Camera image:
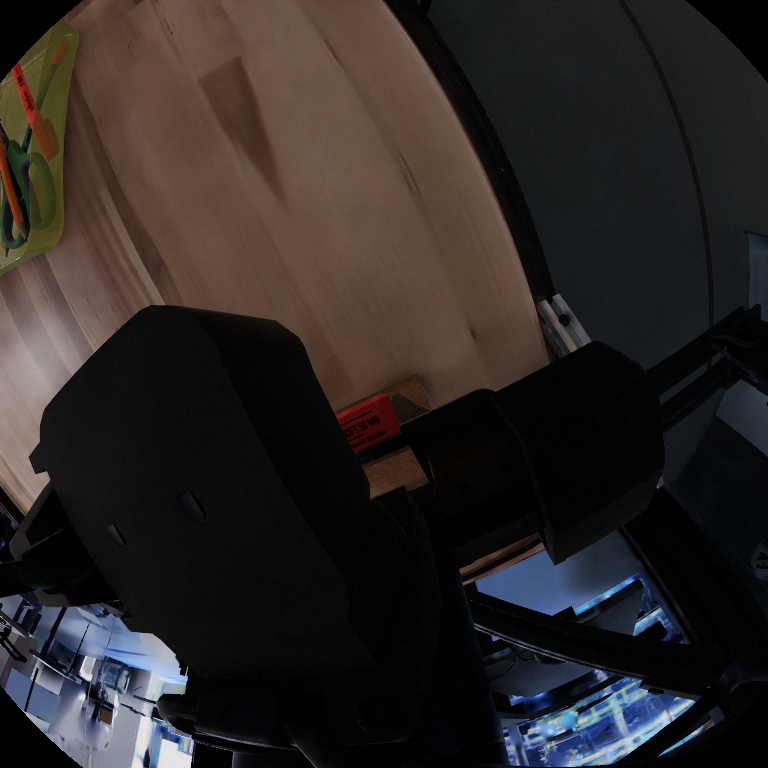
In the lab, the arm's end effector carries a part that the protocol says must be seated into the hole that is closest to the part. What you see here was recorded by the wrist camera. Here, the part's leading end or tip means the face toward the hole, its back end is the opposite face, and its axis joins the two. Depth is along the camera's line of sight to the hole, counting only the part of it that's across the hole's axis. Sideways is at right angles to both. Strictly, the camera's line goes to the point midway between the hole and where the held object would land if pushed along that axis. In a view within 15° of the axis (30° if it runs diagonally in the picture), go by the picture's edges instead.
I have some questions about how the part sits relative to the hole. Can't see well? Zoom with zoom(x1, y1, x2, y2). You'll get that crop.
zoom(290, 350, 460, 520)
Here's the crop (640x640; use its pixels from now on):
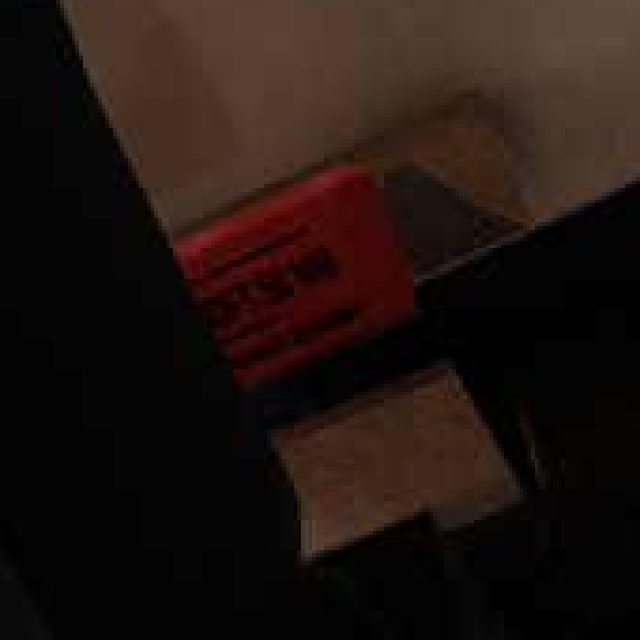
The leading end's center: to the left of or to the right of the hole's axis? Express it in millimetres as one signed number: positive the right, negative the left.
+0.3
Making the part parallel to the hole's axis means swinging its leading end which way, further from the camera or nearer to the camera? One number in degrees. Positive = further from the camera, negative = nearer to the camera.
+5
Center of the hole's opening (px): [311, 389]
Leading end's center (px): [289, 350]
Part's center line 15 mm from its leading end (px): [235, 263]
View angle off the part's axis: 63°
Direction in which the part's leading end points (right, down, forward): [0.45, 0.83, 0.33]
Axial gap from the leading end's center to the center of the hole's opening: 7.4 mm
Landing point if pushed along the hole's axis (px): [313, 388]
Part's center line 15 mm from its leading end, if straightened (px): [237, 267]
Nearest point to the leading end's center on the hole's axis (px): [287, 351]
